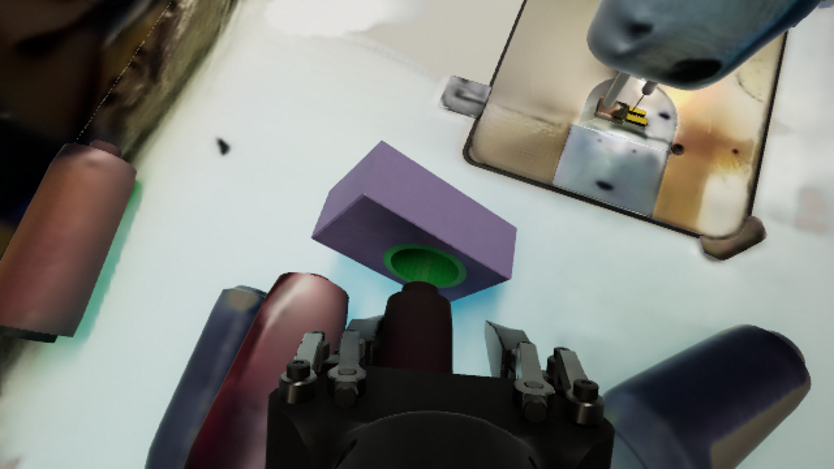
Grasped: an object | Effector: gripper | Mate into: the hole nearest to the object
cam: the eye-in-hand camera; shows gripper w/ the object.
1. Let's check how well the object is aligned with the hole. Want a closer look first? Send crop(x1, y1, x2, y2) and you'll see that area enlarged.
crop(330, 230, 520, 420)
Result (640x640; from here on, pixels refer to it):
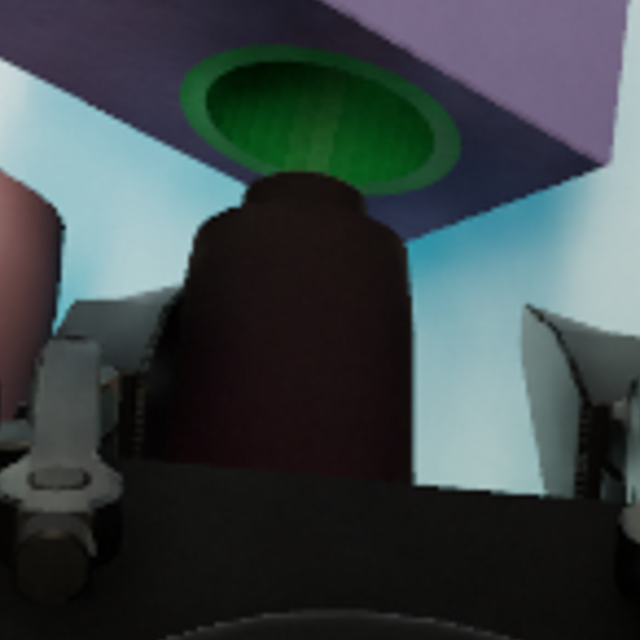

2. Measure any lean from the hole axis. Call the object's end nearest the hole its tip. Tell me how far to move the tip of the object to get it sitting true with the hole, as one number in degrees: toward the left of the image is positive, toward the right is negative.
-8°

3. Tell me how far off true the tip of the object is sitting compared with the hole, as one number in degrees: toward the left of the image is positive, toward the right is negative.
8°

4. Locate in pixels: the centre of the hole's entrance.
(318, 125)

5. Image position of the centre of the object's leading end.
(304, 196)

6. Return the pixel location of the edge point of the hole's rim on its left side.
(204, 98)

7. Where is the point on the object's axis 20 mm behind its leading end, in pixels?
(295, 320)

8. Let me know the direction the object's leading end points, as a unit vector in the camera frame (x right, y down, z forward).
[0.07, -0.83, 0.55]

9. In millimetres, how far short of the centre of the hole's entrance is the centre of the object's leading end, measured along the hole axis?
12.2 mm

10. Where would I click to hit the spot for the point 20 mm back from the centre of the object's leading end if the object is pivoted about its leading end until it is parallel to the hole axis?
(276, 318)

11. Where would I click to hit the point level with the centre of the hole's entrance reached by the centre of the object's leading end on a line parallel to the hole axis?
(320, 126)
